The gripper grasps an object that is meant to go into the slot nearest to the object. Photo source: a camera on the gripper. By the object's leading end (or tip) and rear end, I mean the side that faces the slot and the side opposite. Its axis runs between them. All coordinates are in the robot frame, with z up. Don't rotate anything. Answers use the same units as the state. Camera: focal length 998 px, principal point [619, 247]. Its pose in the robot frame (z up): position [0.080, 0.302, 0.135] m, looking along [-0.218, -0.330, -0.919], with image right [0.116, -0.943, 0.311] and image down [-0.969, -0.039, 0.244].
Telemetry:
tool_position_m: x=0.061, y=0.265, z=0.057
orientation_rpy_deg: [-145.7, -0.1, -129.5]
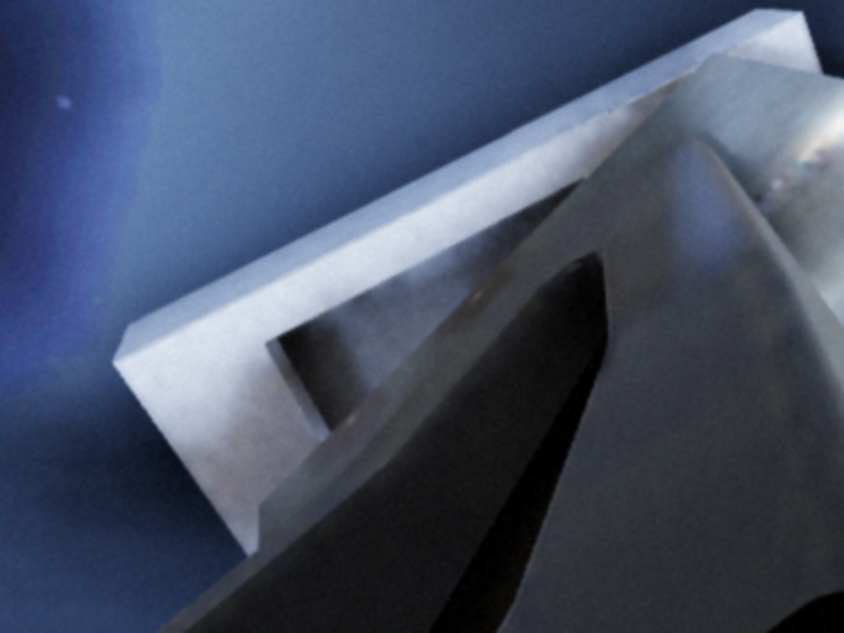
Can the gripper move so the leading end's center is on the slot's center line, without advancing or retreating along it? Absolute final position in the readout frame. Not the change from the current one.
x=0.058, y=0.260, z=0.057
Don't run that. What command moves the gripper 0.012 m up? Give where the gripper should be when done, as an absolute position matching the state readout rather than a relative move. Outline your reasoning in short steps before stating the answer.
Now at x=0.061, y=0.265, z=0.057
Move by x=0.000, y=0.000, z=0.012
x: 0.061 + 0.000 = 0.061
y: 0.265 + 0.000 = 0.265
z: 0.057 + 0.012 = 0.069
Answer: x=0.061, y=0.265, z=0.069
